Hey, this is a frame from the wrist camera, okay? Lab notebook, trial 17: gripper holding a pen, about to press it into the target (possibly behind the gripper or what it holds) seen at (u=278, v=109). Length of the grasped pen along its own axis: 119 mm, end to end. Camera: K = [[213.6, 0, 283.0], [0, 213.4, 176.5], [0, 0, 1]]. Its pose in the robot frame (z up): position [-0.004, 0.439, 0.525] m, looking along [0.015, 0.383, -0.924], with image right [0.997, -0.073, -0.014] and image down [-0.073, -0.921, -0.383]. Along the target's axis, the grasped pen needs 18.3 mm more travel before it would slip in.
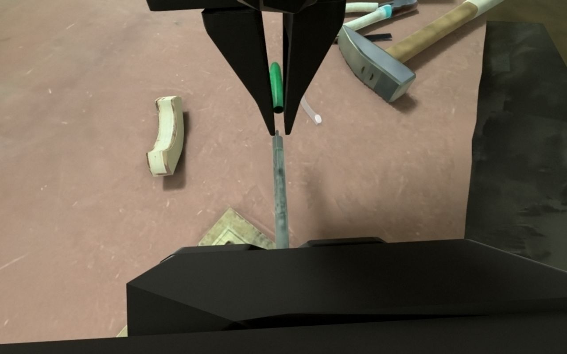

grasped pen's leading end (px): (277, 130)
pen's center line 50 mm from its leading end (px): (280, 197)
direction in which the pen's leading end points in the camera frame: [-0.05, -0.90, 0.43]
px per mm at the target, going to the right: 1.4
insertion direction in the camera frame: [-0.07, -0.92, 0.38]
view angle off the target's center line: 50 deg
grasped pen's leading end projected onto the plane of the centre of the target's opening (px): (275, 109)
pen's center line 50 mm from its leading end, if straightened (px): (282, 198)
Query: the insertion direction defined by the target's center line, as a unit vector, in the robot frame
[0.00, 1.00, 0.00]
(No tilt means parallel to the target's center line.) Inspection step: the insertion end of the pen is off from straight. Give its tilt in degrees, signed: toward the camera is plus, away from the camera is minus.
-3°
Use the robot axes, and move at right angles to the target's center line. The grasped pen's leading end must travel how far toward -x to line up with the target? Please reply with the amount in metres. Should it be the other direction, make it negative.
-0.002
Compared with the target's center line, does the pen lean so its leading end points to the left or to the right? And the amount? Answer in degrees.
right, 1 deg
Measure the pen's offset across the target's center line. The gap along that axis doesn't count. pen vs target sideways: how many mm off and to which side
2 mm, left
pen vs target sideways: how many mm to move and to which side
2 mm, right
